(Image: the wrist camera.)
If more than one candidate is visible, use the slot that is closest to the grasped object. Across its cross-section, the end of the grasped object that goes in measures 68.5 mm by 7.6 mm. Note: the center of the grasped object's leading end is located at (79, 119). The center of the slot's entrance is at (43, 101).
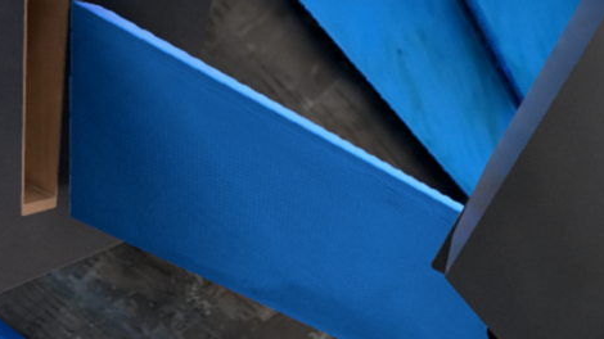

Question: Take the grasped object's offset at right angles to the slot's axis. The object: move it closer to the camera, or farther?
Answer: Closer

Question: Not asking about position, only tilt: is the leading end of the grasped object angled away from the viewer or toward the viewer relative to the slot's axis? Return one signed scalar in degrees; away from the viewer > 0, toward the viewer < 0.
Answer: 1

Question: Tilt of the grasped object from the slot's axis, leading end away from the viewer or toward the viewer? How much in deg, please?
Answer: Away, 1 deg
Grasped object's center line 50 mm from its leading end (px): (247, 203)

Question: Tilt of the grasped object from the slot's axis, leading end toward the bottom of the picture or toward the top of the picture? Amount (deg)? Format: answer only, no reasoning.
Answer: Down, 1 deg
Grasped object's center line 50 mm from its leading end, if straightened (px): (246, 206)
